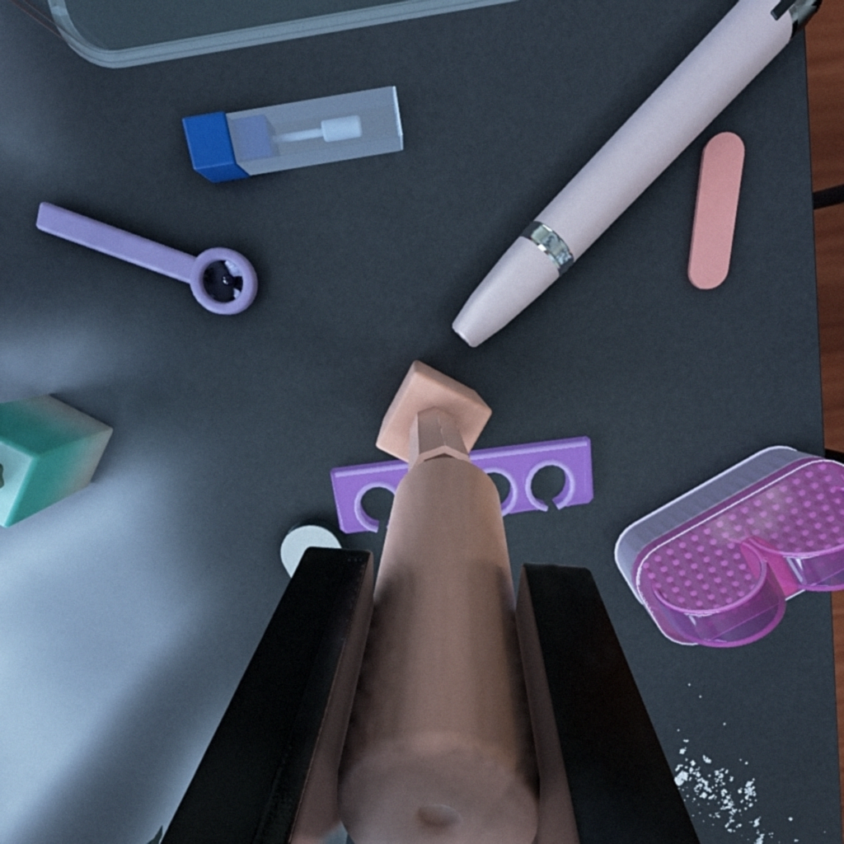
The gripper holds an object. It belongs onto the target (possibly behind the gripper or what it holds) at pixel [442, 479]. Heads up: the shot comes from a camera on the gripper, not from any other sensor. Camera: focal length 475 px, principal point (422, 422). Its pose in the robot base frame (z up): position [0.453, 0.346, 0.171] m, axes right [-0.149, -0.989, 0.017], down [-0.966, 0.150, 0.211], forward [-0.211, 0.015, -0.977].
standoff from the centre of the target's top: 1.35 cm
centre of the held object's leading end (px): (446, 505)
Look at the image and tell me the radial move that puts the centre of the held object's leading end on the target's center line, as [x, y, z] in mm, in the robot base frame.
[0.0, -0.2, 0.0]
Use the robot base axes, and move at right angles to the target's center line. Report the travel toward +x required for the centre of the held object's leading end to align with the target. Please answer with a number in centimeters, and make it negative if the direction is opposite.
0.00
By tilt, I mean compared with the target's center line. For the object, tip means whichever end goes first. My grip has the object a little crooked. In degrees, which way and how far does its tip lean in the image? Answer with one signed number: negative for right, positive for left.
-6°
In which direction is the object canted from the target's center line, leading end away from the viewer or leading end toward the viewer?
toward
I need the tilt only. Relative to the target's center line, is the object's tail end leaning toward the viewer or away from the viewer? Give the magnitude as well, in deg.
away, 7 degrees
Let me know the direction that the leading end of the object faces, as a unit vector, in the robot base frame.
[0.13, -0.10, -0.99]
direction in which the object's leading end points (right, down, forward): [0.06, -0.35, 0.93]
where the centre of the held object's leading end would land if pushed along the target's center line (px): (442, 479)
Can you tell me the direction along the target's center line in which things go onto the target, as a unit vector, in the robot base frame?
[0.00, 0.00, -1.00]
